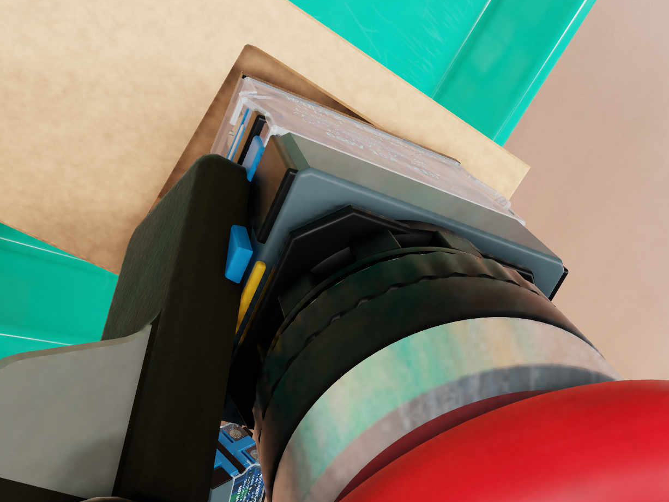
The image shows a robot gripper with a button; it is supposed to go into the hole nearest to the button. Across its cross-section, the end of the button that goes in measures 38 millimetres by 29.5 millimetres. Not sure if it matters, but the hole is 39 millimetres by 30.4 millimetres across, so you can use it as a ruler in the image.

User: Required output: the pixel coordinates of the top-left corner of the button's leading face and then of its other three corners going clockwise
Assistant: (241, 71), (455, 158), (373, 316), (167, 255)
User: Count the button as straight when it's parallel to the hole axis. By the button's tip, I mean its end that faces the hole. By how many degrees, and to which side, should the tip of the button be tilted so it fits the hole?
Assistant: 3.5° to the left
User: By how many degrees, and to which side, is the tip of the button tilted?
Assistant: 3.5° to the right
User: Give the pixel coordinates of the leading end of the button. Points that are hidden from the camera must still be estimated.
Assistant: (313, 206)
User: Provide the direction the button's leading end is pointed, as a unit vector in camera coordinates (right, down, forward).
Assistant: [-0.22, -0.43, 0.88]
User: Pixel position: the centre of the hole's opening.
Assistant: (305, 195)
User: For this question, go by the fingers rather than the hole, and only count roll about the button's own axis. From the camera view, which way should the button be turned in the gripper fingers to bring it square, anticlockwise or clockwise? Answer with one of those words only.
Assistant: clockwise
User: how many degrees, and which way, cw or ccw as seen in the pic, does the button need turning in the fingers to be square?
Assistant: 8.2° cw
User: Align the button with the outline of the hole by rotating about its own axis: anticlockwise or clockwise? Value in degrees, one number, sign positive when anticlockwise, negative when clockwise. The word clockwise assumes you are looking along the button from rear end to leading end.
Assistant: -9.6
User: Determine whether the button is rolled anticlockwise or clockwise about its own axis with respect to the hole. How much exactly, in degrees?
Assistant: Anticlockwise, 9.6°
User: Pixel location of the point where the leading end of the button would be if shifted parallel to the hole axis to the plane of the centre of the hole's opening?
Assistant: (303, 194)
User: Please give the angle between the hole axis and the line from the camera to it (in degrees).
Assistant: 21.5°
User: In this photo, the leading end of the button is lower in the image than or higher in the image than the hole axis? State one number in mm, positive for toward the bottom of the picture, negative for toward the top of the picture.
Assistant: -0.2
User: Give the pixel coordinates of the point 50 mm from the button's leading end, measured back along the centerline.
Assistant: (427, 422)
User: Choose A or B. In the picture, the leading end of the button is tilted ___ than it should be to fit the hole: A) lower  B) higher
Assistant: B
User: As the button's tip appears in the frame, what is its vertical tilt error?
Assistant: Tip tilted up
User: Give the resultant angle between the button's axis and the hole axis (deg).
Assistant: 6.4°
